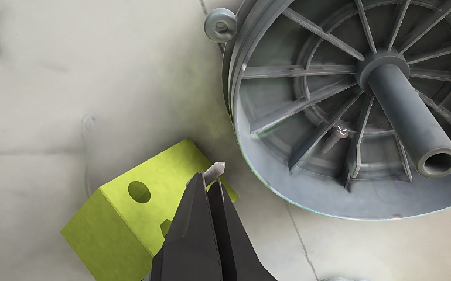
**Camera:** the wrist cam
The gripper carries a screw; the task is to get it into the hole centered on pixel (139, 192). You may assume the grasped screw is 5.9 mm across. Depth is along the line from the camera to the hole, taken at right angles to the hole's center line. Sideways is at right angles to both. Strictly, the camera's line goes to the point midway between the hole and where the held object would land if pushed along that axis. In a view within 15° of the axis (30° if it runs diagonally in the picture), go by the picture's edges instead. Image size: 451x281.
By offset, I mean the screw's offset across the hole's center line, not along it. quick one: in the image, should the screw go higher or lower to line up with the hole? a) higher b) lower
a

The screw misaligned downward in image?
Yes

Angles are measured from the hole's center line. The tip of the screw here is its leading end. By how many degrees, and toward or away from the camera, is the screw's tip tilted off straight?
4 degrees, away from the camera.

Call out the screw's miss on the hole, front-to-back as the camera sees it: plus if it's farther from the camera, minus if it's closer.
-7.5 mm
